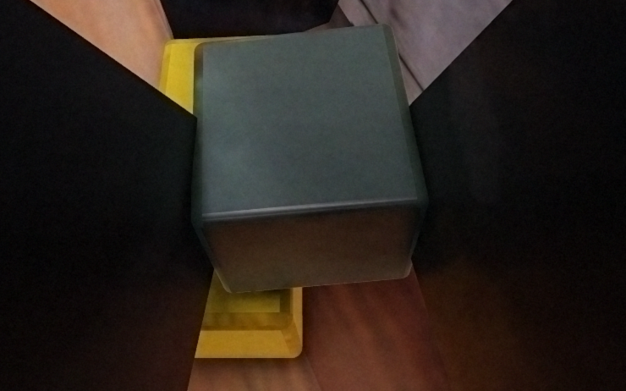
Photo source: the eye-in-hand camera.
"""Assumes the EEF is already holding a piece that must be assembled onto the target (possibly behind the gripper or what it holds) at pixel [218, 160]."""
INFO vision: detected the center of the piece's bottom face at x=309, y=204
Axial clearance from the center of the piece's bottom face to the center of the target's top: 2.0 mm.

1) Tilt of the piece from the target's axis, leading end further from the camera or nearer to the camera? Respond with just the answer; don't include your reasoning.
nearer
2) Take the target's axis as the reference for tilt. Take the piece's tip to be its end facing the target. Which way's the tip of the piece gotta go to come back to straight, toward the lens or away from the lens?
Away
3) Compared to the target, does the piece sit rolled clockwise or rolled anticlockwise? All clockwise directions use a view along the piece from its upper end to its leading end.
anticlockwise
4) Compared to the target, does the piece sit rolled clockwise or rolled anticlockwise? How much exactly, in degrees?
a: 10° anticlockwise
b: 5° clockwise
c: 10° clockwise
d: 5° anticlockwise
d
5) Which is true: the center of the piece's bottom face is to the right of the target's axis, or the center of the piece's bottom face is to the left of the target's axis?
right
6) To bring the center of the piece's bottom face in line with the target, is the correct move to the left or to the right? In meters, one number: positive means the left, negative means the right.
0.014
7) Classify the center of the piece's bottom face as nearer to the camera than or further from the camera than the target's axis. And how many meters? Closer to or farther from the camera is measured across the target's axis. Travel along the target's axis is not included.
nearer, 0.014 m
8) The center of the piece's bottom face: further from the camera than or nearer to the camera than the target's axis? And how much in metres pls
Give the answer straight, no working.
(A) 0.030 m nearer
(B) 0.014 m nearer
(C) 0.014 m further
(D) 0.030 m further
B
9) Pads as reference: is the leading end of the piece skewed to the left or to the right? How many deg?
right, 1°
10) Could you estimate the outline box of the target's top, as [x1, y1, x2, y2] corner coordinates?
[124, 31, 293, 325]
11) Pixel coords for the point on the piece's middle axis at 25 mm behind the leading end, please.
x=300, y=129
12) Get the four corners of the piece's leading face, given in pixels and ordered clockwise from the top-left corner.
x=223, y=140, x=382, y=125, x=410, y=279, x=225, y=296
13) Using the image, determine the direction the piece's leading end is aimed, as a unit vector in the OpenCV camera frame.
[0.09, 0.54, 0.84]
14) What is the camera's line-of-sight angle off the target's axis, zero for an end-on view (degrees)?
29°
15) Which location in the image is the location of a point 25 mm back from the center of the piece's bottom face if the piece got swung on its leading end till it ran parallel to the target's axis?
x=300, y=135
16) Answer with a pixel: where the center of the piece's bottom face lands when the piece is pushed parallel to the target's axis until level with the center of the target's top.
x=309, y=209
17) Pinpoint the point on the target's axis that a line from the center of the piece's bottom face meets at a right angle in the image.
x=216, y=155
